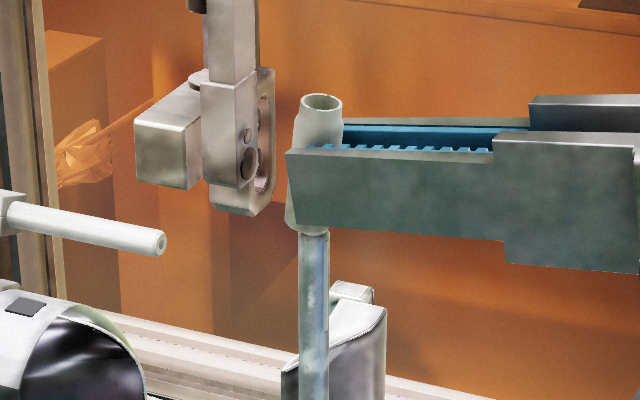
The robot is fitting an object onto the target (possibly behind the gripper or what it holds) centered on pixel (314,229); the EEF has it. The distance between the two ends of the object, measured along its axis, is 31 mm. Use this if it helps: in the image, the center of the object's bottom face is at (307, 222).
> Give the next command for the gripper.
Swing the object's back end 5.6° to the left and 2.8° further from the camera, pivoting on its lower end. Shift the object 1.4 mm to the right and 2.5 mm further from the camera. Then push it straight on.
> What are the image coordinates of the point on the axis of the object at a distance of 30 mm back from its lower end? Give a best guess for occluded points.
(321, 104)
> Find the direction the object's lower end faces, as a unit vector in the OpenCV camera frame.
[-0.10, 0.87, 0.48]
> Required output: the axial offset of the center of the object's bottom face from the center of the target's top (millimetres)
3.1 mm
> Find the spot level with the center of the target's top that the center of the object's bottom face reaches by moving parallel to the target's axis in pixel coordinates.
(307, 234)
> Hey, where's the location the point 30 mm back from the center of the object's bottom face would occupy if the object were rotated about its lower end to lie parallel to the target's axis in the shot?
(307, 101)
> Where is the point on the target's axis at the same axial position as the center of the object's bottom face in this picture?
(314, 217)
